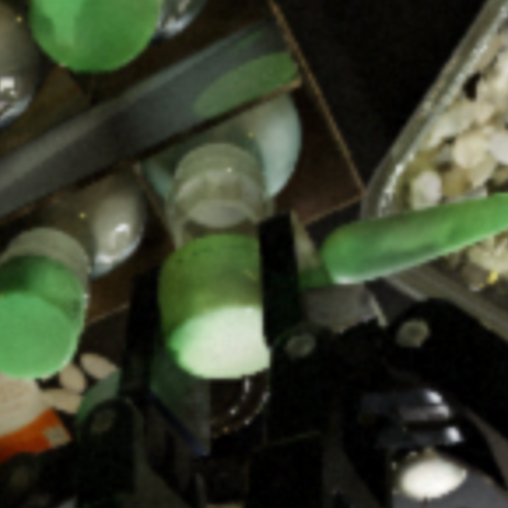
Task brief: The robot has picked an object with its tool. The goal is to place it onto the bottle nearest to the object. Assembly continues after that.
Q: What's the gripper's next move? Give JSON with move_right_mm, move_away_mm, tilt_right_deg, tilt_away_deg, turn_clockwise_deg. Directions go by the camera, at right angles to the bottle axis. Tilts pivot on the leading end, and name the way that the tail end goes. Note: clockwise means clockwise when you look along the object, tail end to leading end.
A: {"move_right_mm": 0.2, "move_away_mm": -2.5, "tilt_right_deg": -6, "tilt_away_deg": -22, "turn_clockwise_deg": 0}
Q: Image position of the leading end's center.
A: (220, 274)
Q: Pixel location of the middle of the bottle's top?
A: (220, 241)
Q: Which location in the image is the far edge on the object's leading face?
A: (218, 311)
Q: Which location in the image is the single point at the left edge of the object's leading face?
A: (159, 280)
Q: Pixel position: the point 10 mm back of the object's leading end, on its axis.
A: (225, 313)
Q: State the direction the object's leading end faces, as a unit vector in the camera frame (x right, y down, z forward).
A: [-0.07, -0.80, 0.60]
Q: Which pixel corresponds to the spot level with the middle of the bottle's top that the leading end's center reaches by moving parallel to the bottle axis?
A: (219, 251)
